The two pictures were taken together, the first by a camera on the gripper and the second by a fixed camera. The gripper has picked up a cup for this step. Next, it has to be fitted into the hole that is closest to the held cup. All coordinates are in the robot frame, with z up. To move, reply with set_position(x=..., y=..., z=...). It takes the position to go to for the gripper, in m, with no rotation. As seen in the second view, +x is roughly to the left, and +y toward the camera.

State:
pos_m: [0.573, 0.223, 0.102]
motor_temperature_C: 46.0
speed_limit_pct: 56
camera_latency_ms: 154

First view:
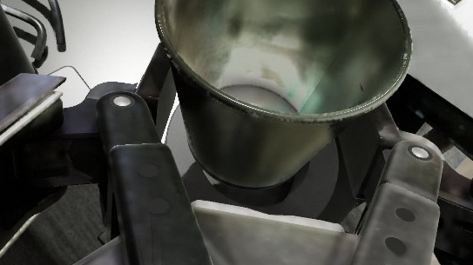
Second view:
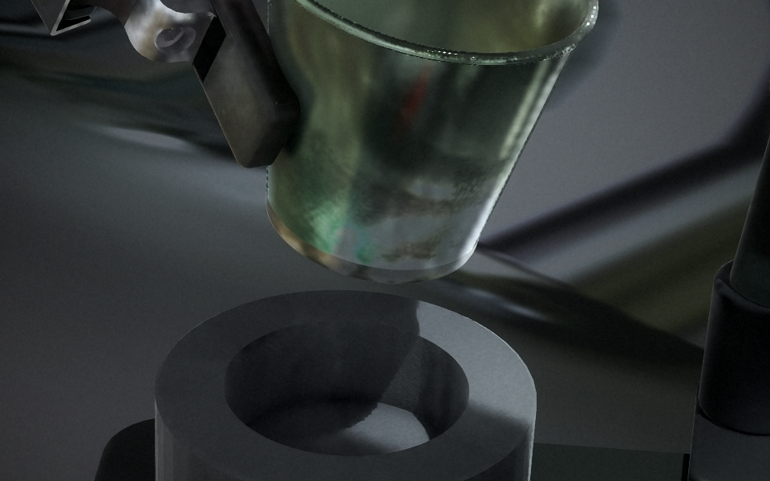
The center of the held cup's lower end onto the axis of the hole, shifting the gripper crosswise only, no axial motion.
set_position(x=0.578, y=0.236, z=0.102)

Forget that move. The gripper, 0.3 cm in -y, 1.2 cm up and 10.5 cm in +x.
set_position(x=0.678, y=0.220, z=0.114)
